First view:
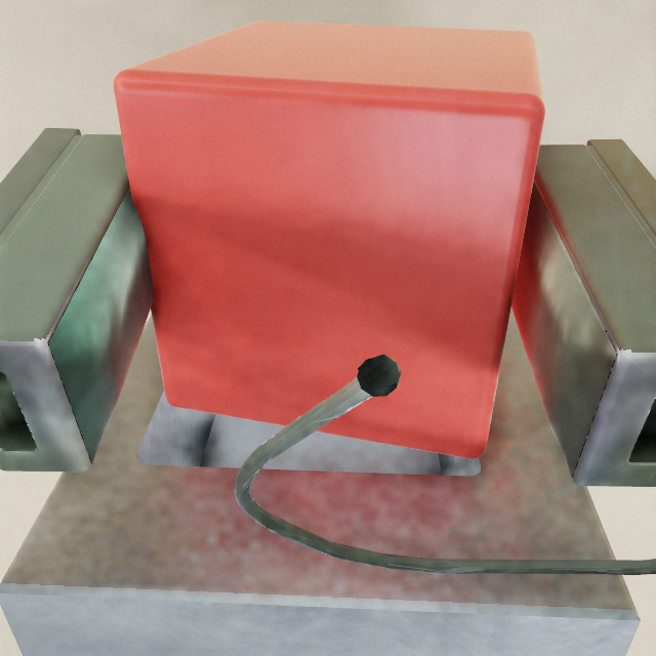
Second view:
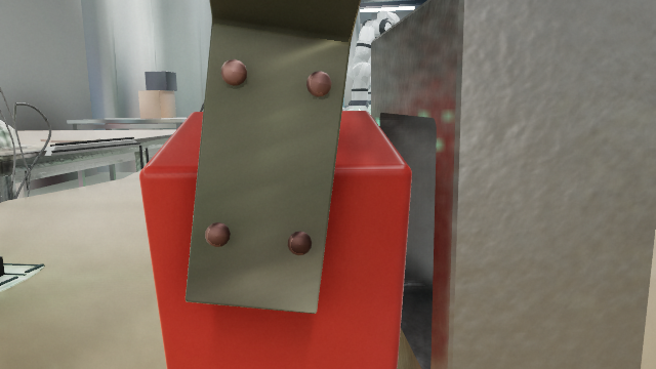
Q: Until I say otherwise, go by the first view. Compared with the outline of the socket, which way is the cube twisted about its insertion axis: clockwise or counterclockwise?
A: It's twisted clockwise.
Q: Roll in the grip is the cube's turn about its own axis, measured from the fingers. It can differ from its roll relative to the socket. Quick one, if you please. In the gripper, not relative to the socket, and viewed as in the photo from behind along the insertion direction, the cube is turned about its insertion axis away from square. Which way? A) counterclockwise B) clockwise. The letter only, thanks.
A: B
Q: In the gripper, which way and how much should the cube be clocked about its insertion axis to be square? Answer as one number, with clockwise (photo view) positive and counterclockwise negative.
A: -13°
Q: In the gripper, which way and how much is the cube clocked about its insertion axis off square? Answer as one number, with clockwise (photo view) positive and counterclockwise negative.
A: 13°
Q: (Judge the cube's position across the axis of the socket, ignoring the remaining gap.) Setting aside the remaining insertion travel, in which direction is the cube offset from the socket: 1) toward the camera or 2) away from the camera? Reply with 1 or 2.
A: 2
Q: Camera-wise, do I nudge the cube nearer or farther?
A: nearer
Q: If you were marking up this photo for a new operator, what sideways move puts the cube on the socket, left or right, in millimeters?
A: Left, 6 mm
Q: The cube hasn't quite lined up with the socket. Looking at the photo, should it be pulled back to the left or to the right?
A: It should be pulled back to the left.
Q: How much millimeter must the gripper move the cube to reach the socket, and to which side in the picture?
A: 6 mm to the left
